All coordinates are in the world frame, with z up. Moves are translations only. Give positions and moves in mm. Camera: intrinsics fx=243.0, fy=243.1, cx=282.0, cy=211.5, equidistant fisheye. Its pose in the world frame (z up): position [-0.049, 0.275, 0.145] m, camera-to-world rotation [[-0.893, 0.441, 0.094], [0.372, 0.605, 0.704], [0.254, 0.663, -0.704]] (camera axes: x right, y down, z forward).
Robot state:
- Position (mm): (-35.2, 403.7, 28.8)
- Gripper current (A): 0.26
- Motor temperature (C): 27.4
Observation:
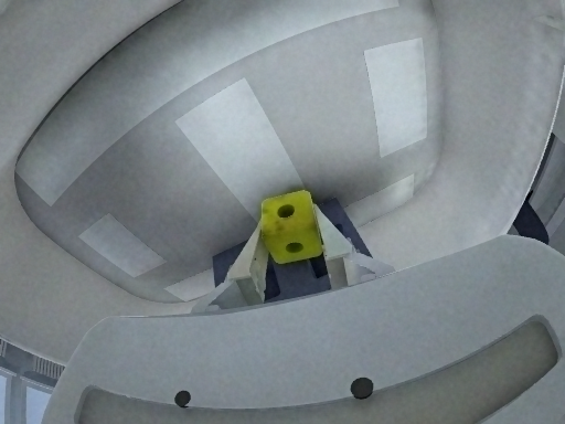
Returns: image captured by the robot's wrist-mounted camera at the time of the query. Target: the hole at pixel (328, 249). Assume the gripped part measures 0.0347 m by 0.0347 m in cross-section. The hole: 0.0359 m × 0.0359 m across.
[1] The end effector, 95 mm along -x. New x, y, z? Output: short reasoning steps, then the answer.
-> Now at (-35.2, 403.7, 28.8)
Move by (-95.0, 0.0, 0.0)
x: -35.2 - 95.0 = -130.2
y: 403.7 + 0.0 = 403.7
z: 28.8 + 0.0 = 28.8
So: (-130.2, 403.7, 28.8)

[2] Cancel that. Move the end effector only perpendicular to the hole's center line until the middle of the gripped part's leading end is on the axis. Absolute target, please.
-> (-53.3, 403.7, 41.1)
